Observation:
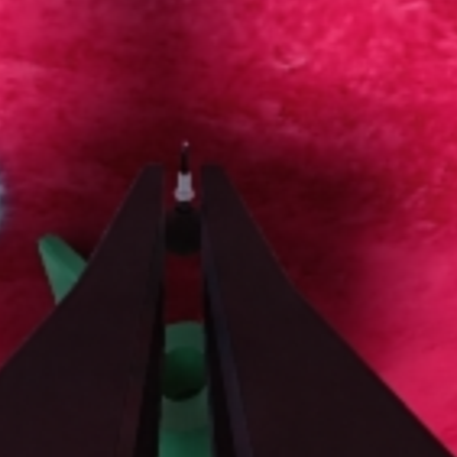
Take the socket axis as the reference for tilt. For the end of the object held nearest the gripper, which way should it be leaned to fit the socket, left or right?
left
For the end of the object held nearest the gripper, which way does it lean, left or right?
right
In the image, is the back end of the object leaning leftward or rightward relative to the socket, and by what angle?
Rightward, 12°
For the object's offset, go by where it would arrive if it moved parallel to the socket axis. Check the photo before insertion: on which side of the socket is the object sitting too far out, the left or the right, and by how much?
The right, 4 mm
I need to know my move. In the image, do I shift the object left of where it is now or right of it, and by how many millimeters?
Left of it, 4 mm
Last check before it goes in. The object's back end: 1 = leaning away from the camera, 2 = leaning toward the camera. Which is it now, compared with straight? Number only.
1
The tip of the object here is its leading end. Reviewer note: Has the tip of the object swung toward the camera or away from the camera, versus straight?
The tip has swung 13° toward the camera.
